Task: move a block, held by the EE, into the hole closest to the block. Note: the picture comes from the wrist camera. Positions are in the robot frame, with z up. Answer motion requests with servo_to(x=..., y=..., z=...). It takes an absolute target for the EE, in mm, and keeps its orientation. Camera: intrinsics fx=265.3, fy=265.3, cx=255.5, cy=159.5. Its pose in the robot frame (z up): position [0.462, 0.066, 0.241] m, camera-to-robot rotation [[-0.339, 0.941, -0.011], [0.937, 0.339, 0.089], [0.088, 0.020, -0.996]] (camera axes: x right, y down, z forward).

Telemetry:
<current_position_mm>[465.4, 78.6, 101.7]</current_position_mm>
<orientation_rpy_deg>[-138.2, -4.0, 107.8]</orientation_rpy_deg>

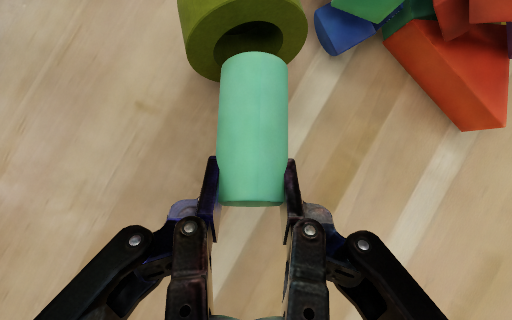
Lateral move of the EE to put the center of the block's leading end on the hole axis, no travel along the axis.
servo_to(x=464.9, y=77.7, z=104.5)

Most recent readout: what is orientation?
[-138.2, -4.0, 107.8]

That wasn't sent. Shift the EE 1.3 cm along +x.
servo_to(x=478.4, y=78.6, z=101.7)
